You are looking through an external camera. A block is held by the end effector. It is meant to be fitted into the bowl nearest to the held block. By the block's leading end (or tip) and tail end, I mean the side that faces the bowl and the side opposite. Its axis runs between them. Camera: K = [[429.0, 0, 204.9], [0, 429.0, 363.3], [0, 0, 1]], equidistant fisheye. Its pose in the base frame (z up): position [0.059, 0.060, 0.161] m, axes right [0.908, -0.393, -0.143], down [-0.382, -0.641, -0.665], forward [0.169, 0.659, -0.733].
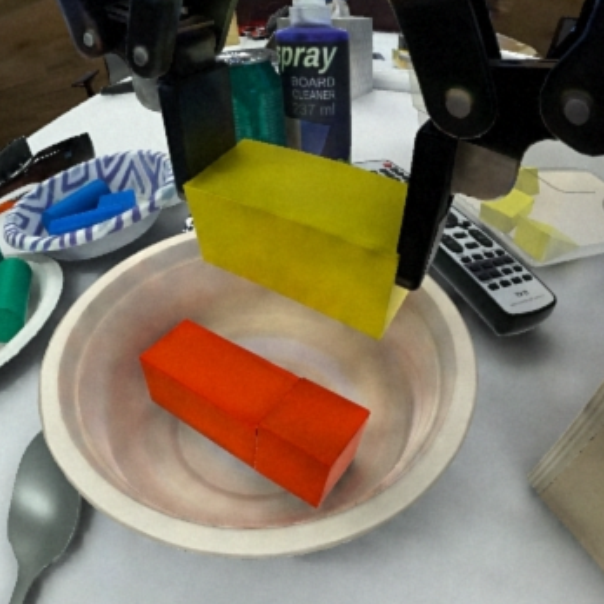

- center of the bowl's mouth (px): (252,330)
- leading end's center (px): (309,265)
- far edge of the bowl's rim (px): (255,227)
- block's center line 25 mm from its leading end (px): (307,197)
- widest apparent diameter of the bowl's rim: 397 px
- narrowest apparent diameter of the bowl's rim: 299 px
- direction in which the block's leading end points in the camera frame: [0.19, 0.54, 0.82]
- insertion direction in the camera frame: [0.14, 0.67, 0.73]
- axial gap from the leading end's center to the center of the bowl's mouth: 26.9 mm
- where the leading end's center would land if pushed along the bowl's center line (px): (307,330)
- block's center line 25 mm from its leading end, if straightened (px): (309,189)
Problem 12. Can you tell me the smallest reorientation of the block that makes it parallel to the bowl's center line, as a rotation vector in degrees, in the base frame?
[-7, 6, 0]
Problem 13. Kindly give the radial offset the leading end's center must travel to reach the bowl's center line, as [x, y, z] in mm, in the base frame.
[-16.1, 9.9, 0.0]
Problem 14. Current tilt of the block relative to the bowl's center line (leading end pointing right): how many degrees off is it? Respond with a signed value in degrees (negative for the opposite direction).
+2
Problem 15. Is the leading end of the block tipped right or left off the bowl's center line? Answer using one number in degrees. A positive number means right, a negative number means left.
+2
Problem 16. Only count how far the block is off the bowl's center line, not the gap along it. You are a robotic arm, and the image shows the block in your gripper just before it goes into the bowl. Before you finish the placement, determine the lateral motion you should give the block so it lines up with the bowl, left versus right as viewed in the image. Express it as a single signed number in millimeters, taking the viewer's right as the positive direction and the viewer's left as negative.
-18.9 mm
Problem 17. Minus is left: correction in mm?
-18.9 mm
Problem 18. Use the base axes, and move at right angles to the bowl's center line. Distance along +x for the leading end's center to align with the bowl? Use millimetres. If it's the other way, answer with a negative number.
-16.1
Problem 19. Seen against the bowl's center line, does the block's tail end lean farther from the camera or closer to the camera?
closer
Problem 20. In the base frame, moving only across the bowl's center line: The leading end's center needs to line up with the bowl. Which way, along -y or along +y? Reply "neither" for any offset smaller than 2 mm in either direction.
+y
